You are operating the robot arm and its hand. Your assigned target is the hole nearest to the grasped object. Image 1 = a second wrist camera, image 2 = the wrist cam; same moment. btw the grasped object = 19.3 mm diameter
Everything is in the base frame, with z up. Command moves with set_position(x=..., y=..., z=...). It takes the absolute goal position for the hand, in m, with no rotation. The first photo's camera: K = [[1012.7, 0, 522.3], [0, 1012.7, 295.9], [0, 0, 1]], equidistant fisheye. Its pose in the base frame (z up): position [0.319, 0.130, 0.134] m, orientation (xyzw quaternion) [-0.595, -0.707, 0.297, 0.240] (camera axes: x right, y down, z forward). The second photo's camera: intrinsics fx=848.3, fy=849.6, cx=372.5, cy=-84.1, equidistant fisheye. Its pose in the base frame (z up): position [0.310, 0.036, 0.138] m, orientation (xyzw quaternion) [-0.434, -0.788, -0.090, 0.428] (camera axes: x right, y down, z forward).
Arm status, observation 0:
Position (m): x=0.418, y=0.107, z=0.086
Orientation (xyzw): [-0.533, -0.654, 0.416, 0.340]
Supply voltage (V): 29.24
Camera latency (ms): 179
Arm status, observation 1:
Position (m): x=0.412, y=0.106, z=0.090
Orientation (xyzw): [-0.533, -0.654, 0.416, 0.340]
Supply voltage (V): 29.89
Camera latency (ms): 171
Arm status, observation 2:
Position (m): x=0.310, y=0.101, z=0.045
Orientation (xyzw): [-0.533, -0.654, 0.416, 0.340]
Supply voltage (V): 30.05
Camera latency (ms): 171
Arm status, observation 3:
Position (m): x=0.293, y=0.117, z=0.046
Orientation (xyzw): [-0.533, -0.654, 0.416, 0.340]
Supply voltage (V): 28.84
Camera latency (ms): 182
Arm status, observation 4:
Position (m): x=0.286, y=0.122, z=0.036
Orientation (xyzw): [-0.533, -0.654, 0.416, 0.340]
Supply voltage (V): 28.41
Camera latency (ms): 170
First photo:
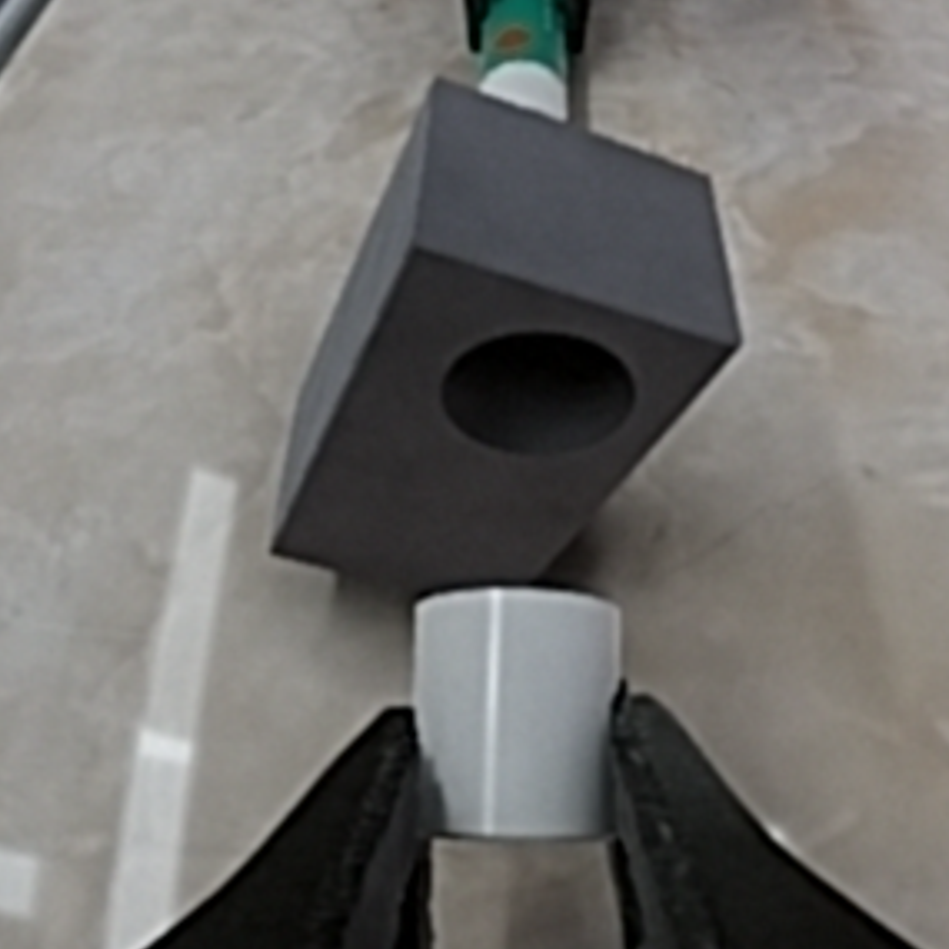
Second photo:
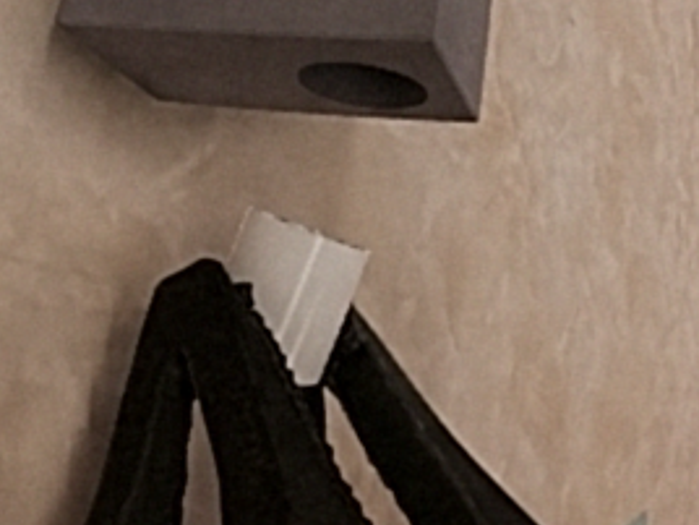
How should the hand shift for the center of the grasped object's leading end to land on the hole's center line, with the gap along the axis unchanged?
set_position(x=0.286, y=0.124, z=0.040)

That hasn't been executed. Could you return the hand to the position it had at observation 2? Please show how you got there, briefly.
Now at x=0.286, y=0.122, z=0.036
Move by x=0.024, y=-0.021, z=0.009
x: 0.286 + 0.024 = 0.310
y: 0.122 - 0.021 = 0.101
z: 0.036 + 0.009 = 0.045
Final answer: set_position(x=0.310, y=0.101, z=0.045)

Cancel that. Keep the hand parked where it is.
set_position(x=0.286, y=0.122, z=0.036)
